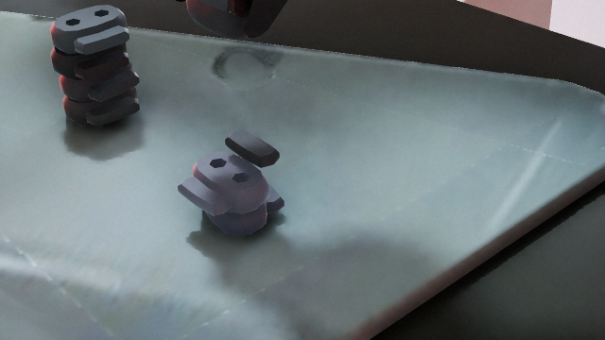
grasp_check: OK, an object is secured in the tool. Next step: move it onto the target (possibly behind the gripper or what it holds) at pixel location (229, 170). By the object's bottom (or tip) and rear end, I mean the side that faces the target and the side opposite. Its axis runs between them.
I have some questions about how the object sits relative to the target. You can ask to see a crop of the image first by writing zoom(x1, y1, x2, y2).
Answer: zoom(110, 0, 370, 260)
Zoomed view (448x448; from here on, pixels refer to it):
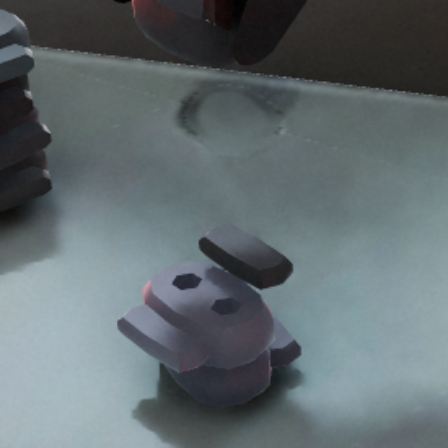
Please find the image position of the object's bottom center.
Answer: (201, 37)
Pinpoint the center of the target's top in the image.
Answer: (205, 293)
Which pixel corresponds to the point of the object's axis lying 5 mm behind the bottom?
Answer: (199, 5)
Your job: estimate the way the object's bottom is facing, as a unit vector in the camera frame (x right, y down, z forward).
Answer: [0.03, 0.81, 0.58]
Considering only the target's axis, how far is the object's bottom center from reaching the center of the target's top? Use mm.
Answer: 35 mm
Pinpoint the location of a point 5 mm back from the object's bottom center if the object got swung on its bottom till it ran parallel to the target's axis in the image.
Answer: (199, 5)
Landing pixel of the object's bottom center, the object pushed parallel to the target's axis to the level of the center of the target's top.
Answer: (218, 244)
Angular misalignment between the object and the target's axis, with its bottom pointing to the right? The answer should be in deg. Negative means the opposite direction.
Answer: 0
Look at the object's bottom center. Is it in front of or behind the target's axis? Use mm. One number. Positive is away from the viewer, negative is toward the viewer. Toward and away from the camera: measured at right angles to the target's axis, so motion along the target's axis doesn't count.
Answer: 13
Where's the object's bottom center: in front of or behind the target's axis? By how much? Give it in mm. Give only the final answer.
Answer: 13 mm behind
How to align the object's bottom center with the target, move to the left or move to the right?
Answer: left
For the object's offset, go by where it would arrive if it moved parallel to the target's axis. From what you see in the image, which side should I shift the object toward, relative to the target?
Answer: The left
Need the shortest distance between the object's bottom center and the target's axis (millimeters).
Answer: 13
